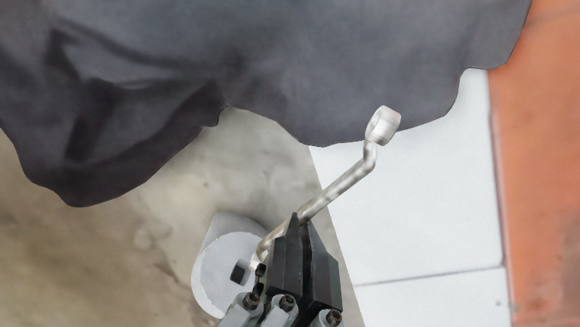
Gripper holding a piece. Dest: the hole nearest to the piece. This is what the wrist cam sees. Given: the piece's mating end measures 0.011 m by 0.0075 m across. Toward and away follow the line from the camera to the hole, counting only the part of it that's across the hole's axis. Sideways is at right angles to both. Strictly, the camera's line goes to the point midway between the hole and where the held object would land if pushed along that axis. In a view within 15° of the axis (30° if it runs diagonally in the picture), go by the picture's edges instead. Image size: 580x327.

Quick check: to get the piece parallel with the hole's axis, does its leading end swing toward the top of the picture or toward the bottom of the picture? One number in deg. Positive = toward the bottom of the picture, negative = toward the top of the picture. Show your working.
Leading end at [253, 264]
50 mm back along its center line: [284, 241]
If it were straight, that would be at [282, 248]
The difference has a component of 5.7 px toward the top of the picture
At about 1.88 px/mm, that's 5.7 / 1.88 = 3.0 mm
Its rear end leans asin(3.0 / 50) = 3° that way, so its leading end points toward the bottom of the picture
Final answer: -3
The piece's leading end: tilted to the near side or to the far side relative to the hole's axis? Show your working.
Leading end at [253, 264]
50 mm back along its center line: [284, 241]
If it were straight, that would be at [282, 248]
The difference has a component of 5.1 px to the far side
At about 1.69 px/mm, that's 5.1 / 1.69 = 3.0 mm
Its rear end leans asin(3.0 / 50) = 3° that way, so its leading end points to the near side
Final answer: Near side
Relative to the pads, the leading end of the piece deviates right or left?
Left
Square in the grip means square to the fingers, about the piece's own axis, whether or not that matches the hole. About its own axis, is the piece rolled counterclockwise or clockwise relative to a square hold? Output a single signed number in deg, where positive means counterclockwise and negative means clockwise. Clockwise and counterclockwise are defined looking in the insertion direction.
-6
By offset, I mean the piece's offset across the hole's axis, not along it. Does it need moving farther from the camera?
No.
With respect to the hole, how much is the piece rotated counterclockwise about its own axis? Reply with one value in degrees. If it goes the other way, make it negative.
+1
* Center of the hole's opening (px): [241, 272]
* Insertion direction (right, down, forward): [-0.39, 0.37, 0.84]
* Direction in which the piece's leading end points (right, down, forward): [-0.40, 0.44, 0.80]
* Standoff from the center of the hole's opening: 2.5 mm
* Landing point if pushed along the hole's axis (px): [252, 265]
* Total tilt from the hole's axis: 5°
